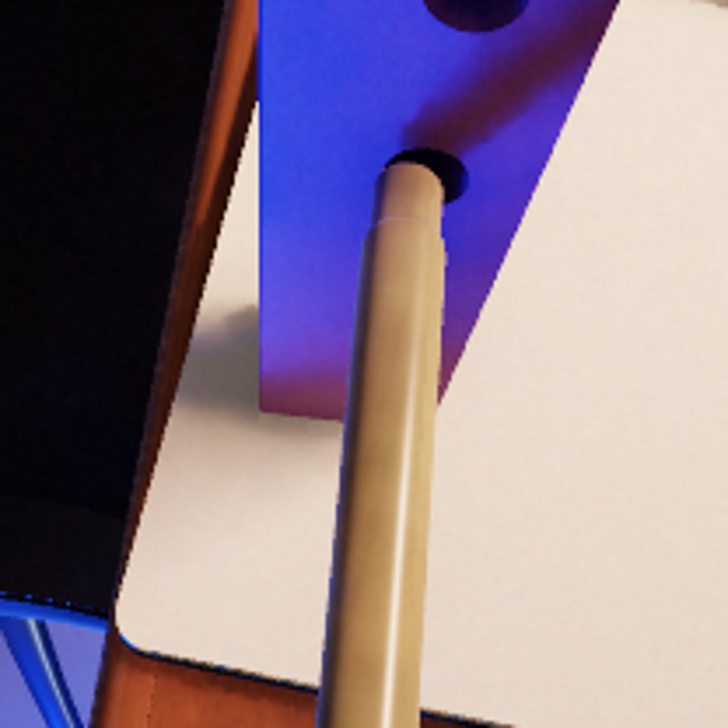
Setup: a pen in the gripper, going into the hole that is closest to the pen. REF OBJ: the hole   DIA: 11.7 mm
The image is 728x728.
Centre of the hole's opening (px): [425, 179]
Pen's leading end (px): [408, 187]
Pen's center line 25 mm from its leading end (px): [395, 352]
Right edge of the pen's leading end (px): [442, 190]
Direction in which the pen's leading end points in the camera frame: [0.06, -0.94, 0.34]
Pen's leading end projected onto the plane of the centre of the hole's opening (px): [410, 156]
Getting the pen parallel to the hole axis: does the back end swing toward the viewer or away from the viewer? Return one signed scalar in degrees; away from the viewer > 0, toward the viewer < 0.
7
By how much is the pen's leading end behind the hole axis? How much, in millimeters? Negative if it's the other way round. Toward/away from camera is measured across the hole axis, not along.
-4.1
